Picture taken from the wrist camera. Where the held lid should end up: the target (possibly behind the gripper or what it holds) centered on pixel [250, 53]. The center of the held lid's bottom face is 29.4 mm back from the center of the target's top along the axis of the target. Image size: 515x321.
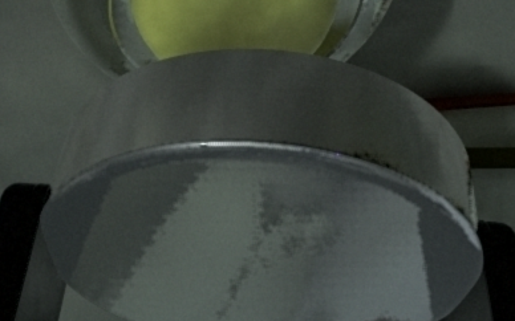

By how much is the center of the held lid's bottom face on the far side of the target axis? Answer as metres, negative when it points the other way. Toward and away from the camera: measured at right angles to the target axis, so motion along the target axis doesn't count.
+0.0016
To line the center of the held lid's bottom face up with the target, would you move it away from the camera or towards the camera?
towards
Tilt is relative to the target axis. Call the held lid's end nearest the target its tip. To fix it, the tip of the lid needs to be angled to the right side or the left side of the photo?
It needs to be angled to the left side.
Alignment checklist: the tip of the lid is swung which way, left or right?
right
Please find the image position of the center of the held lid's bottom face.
(264, 192)
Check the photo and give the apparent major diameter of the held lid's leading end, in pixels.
407 px
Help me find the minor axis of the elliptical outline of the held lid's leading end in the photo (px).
228 px
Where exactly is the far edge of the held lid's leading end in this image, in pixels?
(284, 279)
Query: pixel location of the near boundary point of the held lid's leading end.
(230, 48)
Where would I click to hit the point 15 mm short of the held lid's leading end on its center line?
(257, 278)
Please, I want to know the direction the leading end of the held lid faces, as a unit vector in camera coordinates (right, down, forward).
[0.07, -0.80, 0.60]
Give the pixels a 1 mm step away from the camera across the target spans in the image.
3.9
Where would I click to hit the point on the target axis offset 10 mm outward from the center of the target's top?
(259, 93)
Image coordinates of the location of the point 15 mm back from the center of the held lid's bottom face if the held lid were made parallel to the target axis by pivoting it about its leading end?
(282, 276)
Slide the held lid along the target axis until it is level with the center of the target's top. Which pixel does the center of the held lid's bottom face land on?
(236, 63)
